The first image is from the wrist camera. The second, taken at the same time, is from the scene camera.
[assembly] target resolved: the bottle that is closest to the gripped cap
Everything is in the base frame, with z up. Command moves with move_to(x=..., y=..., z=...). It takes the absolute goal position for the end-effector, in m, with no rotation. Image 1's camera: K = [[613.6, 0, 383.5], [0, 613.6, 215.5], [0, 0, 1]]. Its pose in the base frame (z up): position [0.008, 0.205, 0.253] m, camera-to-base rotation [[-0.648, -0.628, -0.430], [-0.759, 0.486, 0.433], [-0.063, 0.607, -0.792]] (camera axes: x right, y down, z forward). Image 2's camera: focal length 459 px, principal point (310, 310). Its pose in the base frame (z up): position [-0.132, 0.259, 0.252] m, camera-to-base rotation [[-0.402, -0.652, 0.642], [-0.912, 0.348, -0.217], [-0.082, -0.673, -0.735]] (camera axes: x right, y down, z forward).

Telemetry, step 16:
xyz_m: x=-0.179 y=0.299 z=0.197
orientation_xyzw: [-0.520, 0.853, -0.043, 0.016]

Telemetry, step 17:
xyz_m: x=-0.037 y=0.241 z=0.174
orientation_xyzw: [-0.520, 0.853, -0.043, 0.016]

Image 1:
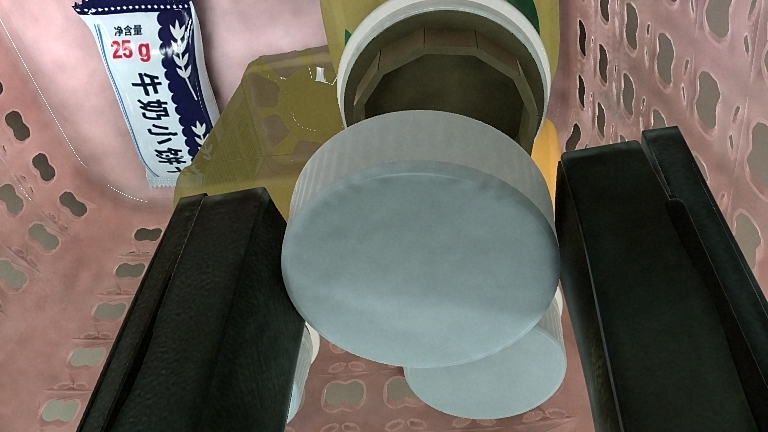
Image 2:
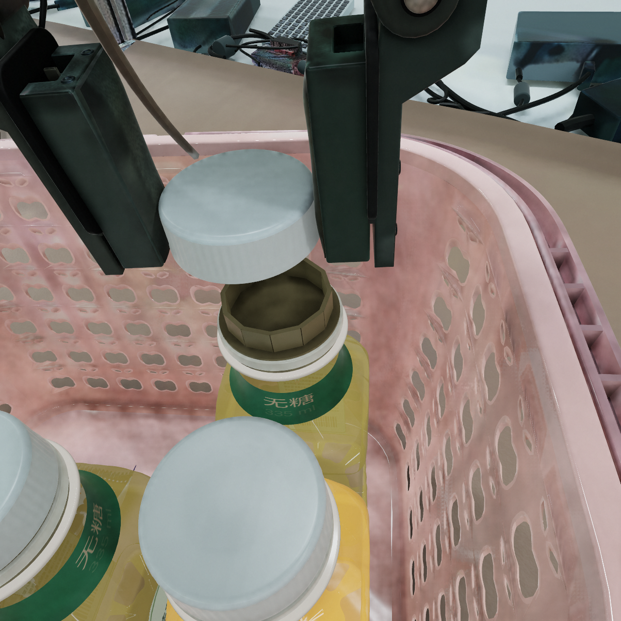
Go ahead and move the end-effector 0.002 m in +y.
move_to(x=-0.037, y=0.243, z=0.174)
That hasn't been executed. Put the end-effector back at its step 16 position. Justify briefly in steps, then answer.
Now at x=-0.037 y=0.241 z=0.174
Move by x=-0.142 y=0.058 z=0.023
x: -0.037 - 0.142 = -0.179
y: 0.241 + 0.058 = 0.299
z: 0.174 + 0.023 = 0.197
=> move_to(x=-0.179, y=0.299, z=0.197)
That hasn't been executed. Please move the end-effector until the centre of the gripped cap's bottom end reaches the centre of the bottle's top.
move_to(x=-0.038, y=0.237, z=0.151)
